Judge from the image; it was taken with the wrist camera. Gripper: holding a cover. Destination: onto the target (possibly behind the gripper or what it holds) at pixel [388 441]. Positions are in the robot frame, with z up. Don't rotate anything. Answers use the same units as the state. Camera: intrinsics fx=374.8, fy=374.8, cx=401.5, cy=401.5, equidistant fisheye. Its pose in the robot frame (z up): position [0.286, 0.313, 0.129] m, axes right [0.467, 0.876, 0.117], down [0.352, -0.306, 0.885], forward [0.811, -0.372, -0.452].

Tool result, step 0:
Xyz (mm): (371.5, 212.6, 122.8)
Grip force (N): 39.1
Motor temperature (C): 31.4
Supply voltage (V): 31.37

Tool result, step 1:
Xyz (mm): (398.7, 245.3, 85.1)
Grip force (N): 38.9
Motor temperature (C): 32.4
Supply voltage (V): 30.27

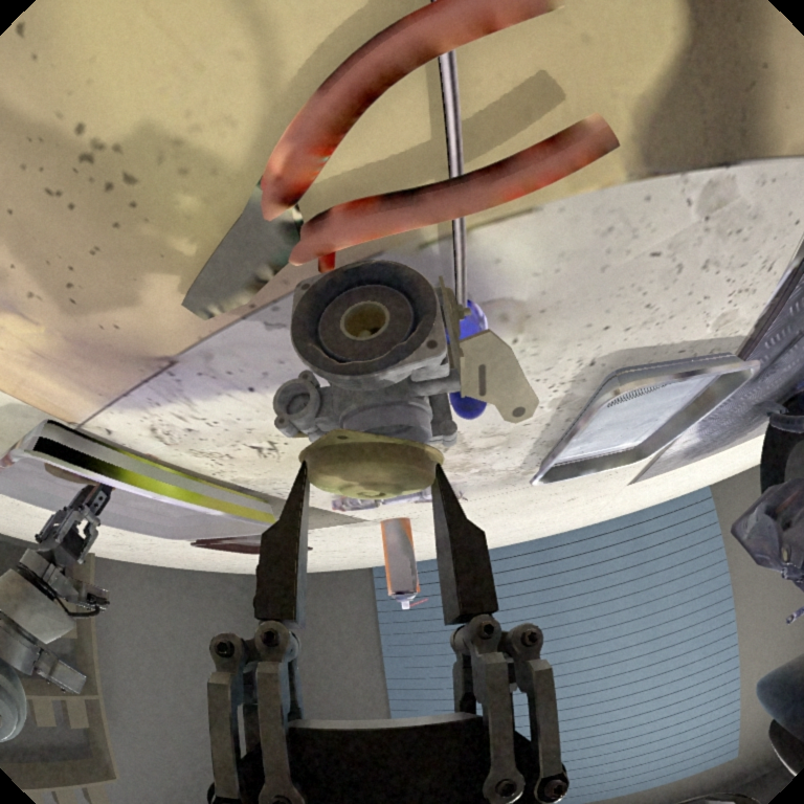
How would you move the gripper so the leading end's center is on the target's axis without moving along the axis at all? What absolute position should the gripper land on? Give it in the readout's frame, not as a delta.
(407.9, 248.4, 85.1)

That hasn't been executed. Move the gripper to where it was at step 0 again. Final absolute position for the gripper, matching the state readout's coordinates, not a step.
(371.5, 212.6, 122.8)

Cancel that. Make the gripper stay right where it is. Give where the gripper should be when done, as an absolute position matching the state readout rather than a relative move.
(398.7, 245.3, 85.1)
